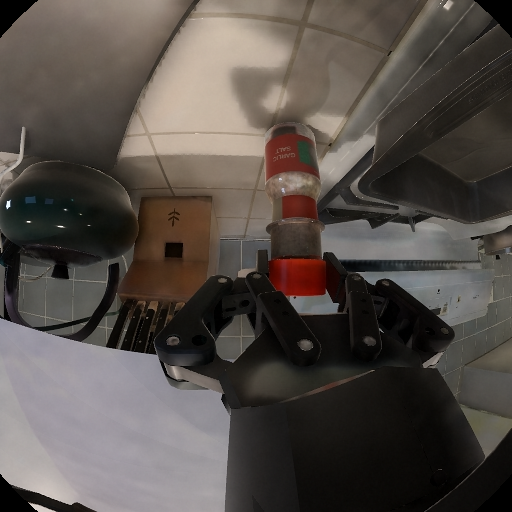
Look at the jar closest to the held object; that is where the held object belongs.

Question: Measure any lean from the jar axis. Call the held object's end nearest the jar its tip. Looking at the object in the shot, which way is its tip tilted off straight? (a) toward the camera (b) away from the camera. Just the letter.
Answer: a
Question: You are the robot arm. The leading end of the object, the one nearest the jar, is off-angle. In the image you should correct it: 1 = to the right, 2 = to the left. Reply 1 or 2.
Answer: 2
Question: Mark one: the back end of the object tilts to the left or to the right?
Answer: left
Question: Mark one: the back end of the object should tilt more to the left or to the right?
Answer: right
